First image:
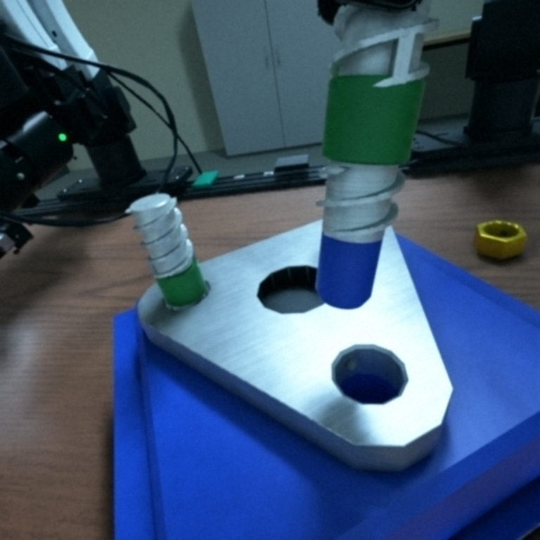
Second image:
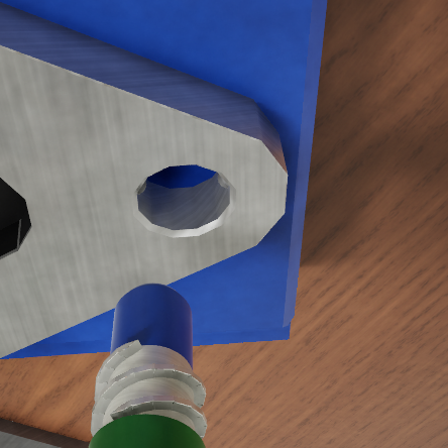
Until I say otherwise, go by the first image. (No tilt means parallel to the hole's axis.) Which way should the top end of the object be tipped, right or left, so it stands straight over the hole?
It should be tipped left.
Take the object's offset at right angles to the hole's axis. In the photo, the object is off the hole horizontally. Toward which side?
The left side
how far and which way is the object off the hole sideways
7.1 mm left
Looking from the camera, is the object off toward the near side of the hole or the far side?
Far side
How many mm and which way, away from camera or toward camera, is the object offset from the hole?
5.1 mm away from the camera.
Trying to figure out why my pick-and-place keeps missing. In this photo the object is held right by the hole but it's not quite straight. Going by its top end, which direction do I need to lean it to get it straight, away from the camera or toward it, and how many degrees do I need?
Toward the camera, 10°
